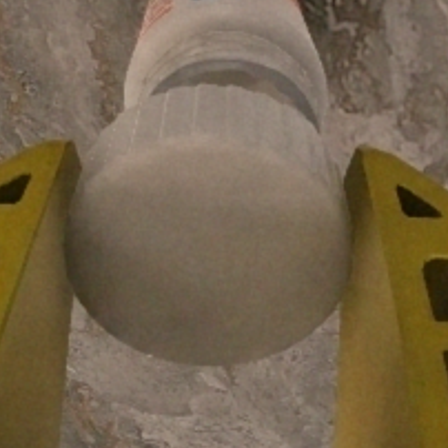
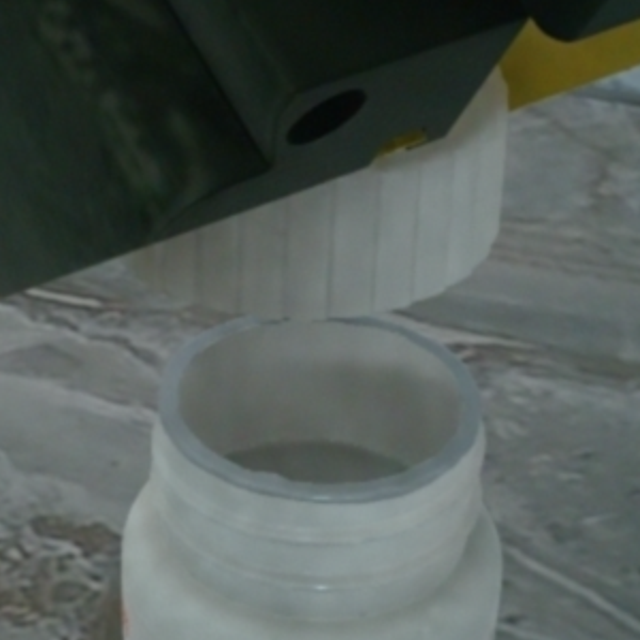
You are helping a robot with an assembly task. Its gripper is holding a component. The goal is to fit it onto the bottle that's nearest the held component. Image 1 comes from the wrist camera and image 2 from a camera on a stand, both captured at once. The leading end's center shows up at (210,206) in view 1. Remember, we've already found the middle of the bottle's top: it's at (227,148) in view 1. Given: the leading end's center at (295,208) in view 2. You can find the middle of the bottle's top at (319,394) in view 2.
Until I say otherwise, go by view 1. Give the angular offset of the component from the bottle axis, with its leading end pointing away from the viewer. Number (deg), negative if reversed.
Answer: 0

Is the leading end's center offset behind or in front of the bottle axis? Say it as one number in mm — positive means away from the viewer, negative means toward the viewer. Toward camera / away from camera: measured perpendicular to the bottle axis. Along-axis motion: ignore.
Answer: -2

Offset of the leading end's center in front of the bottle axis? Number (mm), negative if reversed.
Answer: 2

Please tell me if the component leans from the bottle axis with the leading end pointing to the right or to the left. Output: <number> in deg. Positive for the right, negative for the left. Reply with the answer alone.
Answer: 1

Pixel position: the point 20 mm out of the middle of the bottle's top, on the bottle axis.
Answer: (228,206)

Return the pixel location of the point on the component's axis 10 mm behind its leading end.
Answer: (208,244)

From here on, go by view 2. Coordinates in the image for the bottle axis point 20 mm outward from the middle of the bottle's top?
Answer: (327,237)

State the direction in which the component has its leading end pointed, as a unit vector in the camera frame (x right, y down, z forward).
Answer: [0.01, 0.84, 0.54]

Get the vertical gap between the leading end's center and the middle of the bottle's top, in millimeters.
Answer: 23

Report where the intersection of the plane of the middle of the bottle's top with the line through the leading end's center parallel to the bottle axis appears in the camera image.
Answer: (287,393)

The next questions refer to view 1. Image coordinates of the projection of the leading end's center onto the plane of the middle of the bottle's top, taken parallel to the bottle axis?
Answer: (212,137)
